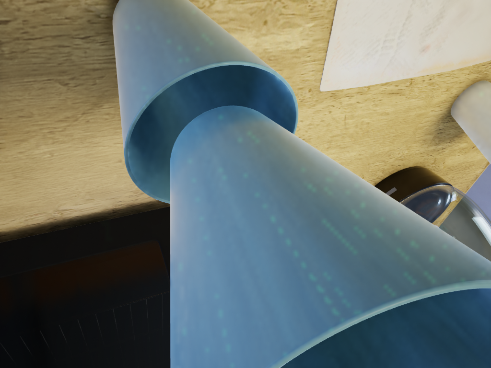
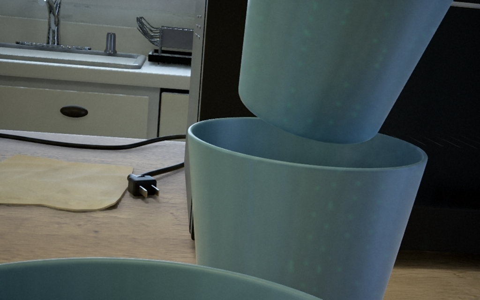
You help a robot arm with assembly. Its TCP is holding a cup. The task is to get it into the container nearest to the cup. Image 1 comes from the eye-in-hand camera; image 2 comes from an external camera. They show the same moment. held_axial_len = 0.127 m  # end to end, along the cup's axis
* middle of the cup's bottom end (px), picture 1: (226, 157)
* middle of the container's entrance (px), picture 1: (217, 144)
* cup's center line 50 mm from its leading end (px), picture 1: (261, 220)
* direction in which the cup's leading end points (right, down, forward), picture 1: [-0.29, -0.52, 0.80]
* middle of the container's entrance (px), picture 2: (305, 138)
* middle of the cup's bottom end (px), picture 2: (306, 112)
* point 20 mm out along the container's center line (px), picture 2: (312, 85)
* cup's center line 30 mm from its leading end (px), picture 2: (331, 34)
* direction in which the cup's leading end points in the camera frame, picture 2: [-0.24, 0.87, 0.44]
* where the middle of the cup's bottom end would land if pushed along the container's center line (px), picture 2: (303, 138)
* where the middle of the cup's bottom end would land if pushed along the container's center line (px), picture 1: (219, 143)
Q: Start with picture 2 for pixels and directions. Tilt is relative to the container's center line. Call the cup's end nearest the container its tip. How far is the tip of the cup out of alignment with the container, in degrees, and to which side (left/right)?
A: 10.5 degrees, left
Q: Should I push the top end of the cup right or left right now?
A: Left
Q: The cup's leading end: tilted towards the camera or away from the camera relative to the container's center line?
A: away
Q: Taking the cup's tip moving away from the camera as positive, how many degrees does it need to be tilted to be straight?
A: -13.2°
